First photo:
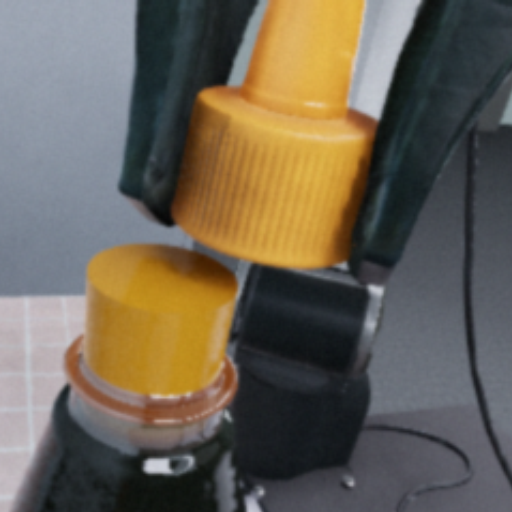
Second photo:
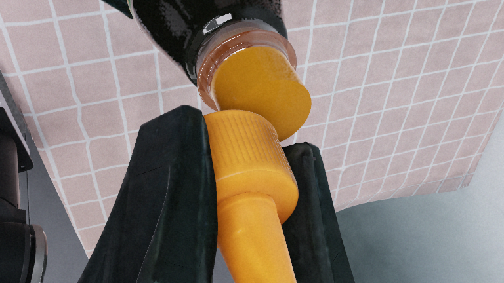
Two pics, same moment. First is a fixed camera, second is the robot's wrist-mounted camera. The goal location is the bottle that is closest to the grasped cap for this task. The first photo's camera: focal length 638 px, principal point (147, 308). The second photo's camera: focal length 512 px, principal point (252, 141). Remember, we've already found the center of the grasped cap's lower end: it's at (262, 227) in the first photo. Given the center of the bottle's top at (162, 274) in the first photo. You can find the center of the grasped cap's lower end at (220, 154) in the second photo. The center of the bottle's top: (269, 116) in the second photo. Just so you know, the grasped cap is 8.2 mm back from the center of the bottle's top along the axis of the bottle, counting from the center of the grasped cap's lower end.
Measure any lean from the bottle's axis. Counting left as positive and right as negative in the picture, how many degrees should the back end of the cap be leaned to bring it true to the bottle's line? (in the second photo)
-1.6°

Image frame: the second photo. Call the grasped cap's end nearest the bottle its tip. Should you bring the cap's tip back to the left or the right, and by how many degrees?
The left, 1.6°

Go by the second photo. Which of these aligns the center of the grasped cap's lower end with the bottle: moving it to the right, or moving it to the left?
right

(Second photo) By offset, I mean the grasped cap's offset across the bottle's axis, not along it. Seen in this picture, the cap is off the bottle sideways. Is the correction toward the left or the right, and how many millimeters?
Toward the right, 16.5 mm

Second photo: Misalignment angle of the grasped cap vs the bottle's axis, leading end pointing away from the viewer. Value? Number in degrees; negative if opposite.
+0.8

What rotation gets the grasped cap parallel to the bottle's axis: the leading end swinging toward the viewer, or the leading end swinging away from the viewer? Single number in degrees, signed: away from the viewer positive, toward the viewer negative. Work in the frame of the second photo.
-0.8
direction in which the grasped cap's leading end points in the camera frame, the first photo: [-0.14, 0.86, 0.49]
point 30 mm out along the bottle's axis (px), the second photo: (312, 197)
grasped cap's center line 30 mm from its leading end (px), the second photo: (253, 248)
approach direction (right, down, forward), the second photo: [-0.32, -0.69, 0.65]
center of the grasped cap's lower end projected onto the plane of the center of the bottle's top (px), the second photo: (211, 133)
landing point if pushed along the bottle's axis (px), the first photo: (253, 270)

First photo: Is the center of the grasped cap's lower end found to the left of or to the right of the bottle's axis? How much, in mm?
right, 15.1 mm

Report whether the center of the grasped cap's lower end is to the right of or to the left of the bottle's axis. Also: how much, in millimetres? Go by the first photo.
right, 15.1 mm

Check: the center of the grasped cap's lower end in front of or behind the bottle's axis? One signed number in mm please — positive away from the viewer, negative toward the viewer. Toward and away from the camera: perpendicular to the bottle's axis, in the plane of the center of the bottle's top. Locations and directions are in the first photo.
+7.6

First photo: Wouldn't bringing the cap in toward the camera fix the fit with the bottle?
Yes
